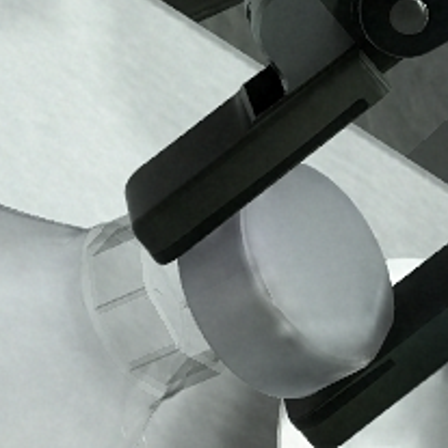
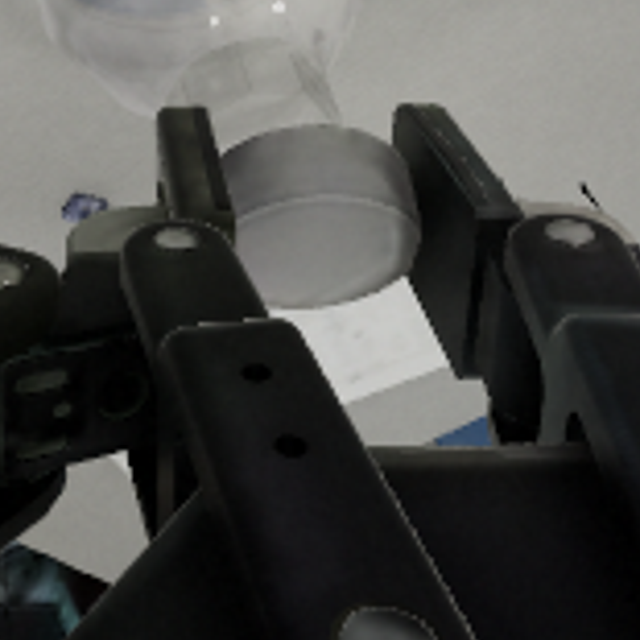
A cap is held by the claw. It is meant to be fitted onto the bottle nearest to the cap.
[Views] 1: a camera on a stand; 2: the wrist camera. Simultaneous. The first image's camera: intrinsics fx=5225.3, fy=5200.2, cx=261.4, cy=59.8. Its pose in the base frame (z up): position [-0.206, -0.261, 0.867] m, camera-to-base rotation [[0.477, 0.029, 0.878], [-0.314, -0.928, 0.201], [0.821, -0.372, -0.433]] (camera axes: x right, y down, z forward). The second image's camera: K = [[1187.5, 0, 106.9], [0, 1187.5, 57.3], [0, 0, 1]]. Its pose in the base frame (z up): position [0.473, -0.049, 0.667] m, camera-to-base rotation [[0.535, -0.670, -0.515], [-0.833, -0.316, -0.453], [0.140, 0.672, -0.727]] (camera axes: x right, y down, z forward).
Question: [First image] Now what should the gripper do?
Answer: Swing the cap's back end 3.8 degrees toward the bottom of the picture and 8.4 degrees away from the viewer, pivoting on its leading end. Shift the cap 4.4 mm toward the top of the picture. Then guide it straight on.
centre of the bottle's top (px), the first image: (191, 286)
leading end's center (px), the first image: (252, 296)
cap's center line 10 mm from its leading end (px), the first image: (309, 266)
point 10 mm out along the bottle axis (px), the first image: (254, 259)
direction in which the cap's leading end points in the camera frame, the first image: [-0.72, 0.41, 0.56]
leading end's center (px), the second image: (301, 185)
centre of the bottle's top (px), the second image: (260, 143)
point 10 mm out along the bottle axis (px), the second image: (277, 195)
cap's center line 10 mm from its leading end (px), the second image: (311, 246)
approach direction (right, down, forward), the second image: [-0.14, -0.67, 0.73]
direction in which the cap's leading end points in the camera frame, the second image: [-0.02, -0.76, 0.65]
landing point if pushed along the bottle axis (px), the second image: (288, 146)
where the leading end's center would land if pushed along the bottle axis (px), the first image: (205, 316)
